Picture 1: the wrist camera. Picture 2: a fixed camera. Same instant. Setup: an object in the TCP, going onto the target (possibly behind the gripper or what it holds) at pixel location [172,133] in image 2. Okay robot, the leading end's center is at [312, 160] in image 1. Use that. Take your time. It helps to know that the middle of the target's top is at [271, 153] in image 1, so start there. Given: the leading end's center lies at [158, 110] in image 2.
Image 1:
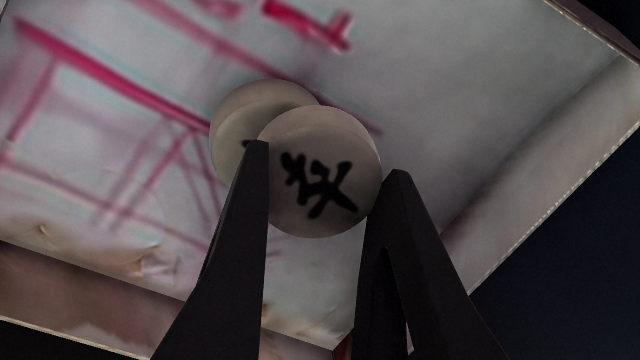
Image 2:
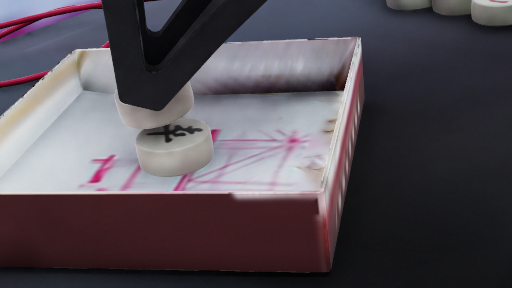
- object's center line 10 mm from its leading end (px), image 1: [318, 184]
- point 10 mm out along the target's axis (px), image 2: [167, 106]
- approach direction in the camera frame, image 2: [0.12, 0.89, 0.44]
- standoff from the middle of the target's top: 5.9 mm
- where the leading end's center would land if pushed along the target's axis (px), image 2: [161, 126]
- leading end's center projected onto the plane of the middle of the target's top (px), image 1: [309, 145]
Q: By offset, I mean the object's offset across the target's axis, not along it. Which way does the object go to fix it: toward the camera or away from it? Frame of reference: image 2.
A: Toward the camera, 7.8 mm.
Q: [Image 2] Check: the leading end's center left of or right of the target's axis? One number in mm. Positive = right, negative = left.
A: -3.4
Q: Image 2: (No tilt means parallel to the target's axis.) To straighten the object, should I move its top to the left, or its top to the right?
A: Top to the right
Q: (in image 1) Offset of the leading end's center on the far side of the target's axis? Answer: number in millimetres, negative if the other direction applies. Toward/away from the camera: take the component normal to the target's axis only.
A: -0.6
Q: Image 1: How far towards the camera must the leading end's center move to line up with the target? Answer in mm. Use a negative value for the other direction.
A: -0.6
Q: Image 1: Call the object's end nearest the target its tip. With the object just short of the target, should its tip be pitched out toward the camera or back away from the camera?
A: Out toward the camera
